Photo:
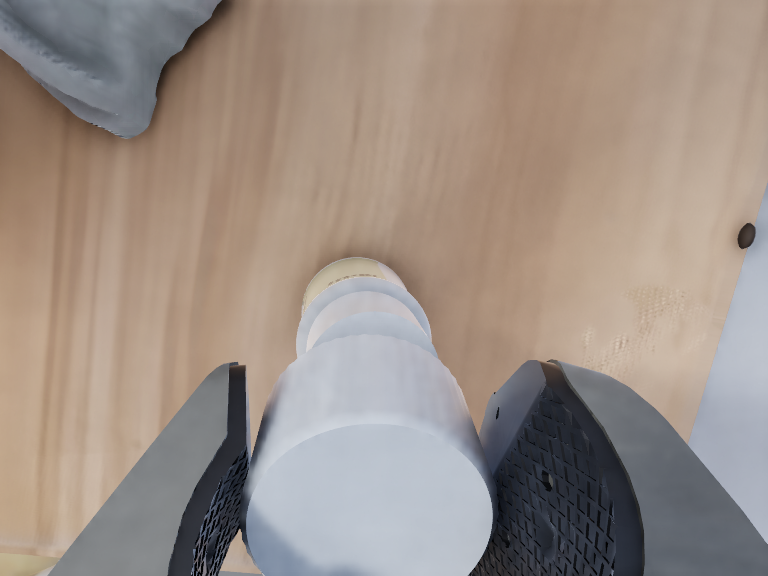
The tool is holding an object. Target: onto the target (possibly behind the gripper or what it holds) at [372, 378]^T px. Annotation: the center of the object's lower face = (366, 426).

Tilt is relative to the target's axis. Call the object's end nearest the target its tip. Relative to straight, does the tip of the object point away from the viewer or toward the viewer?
toward
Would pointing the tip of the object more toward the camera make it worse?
Yes
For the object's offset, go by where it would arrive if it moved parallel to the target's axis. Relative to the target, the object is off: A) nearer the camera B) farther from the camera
A
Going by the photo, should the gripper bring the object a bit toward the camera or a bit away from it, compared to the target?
A bit away from the camera, 2.7 mm.
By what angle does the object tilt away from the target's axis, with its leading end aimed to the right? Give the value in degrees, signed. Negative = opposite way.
4.4
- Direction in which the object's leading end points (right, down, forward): [-0.06, -0.35, 0.94]
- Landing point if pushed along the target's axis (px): (356, 370)
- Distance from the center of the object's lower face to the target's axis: 4.3 mm
